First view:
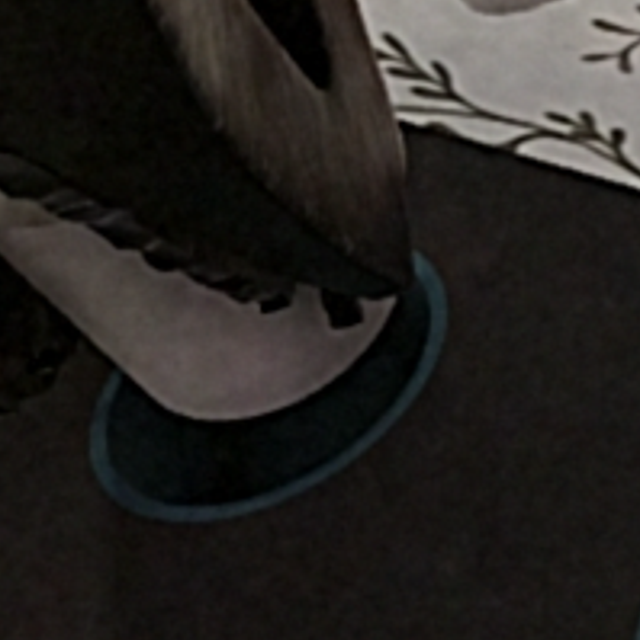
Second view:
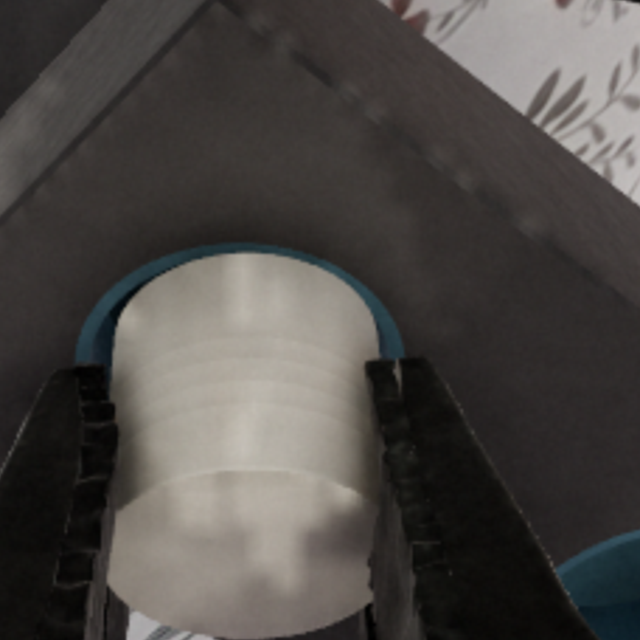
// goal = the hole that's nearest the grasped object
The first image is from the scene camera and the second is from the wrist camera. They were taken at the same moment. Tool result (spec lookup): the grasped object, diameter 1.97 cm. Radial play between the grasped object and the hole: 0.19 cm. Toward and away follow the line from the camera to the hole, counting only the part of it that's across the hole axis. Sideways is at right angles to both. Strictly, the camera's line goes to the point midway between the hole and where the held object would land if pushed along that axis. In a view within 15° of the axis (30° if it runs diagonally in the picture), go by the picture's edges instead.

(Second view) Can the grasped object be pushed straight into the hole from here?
Not yet. Swing the grasped object's tail end 7 degrees closer to the camera, pivoting on its leading end. Move the grasped object 4.5 mm farther from the camera. Then slide it straight in.
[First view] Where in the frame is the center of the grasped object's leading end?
(269, 301)
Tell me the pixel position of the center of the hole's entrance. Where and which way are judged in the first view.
(268, 366)
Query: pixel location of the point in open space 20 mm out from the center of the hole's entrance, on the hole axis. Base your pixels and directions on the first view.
(93, 148)
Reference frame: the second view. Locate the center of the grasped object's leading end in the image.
(246, 347)
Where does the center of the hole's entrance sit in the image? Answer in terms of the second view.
(239, 376)
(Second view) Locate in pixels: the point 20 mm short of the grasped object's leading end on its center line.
(249, 557)
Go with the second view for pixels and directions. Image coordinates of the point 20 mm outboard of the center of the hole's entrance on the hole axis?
(237, 559)
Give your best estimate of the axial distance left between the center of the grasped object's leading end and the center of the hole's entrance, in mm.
1.9 mm
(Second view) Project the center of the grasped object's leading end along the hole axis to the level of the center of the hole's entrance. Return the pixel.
(246, 332)
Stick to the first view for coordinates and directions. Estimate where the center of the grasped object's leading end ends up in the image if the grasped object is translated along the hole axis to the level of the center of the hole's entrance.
(282, 319)
